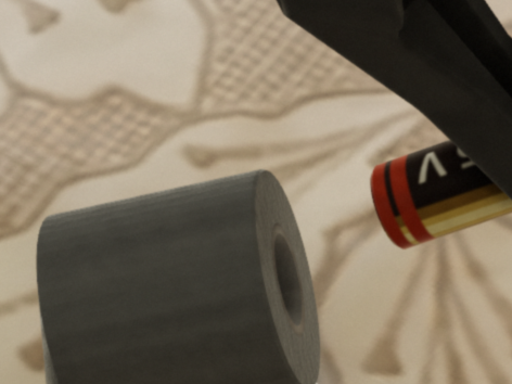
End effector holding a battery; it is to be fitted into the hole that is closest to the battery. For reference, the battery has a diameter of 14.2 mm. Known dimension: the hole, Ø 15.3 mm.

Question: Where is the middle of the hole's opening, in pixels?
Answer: [288, 279]

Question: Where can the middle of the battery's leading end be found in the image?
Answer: [386, 208]

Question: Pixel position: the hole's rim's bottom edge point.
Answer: [298, 325]

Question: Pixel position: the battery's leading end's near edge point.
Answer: [373, 211]

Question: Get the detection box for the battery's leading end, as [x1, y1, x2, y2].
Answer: [367, 166, 405, 251]

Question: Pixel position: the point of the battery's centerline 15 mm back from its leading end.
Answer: [472, 179]

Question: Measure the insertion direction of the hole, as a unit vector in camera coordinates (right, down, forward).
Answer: [-0.94, 0.20, 0.26]

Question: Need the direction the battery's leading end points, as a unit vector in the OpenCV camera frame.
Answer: [-0.88, 0.30, 0.37]

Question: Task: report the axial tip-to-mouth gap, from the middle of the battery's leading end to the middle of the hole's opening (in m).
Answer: 0.0194 m

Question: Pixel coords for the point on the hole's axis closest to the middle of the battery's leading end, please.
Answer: [403, 255]

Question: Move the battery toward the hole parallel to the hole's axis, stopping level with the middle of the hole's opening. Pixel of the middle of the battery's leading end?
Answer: [269, 233]

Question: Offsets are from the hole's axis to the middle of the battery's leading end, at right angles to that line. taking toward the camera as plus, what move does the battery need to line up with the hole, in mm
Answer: -6.5 mm

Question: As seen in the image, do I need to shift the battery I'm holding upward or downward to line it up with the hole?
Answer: downward

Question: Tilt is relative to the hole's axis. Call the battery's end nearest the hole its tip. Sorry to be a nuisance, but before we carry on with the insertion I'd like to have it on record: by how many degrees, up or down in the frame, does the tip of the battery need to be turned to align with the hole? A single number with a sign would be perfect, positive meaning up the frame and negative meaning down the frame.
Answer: +6.7°

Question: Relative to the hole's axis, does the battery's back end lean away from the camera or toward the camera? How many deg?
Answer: toward, 6.6 degrees

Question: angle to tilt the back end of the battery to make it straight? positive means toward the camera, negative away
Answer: -6.6°
